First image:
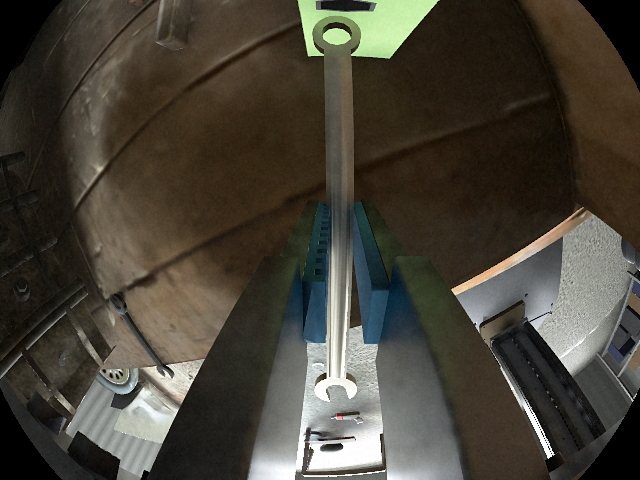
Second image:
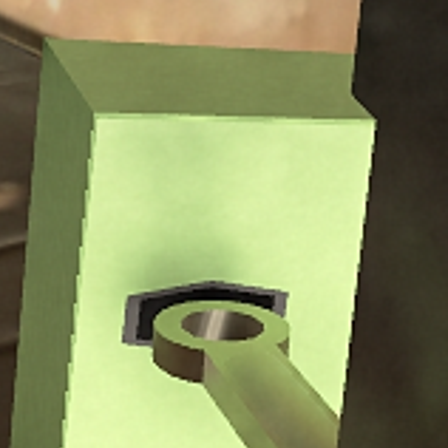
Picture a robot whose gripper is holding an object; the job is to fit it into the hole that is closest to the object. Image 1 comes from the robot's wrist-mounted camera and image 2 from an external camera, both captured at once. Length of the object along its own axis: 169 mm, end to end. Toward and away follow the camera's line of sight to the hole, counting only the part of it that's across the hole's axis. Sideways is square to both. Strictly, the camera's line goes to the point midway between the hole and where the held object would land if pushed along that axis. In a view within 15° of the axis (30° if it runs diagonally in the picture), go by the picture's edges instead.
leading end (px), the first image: (335, 18)
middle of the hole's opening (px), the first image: (345, 5)
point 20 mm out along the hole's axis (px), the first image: (348, 46)
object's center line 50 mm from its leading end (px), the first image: (339, 145)
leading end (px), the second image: (201, 316)
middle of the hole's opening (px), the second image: (206, 317)
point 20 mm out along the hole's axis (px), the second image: (253, 389)
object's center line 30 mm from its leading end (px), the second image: (280, 417)
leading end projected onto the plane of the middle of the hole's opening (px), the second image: (179, 282)

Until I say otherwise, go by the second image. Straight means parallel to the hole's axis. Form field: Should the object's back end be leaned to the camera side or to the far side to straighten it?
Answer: The back end should be leaned 5° to the far side.

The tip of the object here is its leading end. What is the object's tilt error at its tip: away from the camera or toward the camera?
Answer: The tip is off by 5° away from the camera.

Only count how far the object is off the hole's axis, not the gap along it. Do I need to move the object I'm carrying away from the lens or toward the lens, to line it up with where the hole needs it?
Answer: I need to move it away from the lens.

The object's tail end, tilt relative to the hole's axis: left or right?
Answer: right

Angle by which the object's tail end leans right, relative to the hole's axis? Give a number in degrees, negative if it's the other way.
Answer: 3

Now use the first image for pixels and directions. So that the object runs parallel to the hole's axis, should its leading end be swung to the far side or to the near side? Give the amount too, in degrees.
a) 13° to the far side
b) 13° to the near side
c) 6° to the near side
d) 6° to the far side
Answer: c

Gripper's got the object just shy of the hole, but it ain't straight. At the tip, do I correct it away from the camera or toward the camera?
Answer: Toward
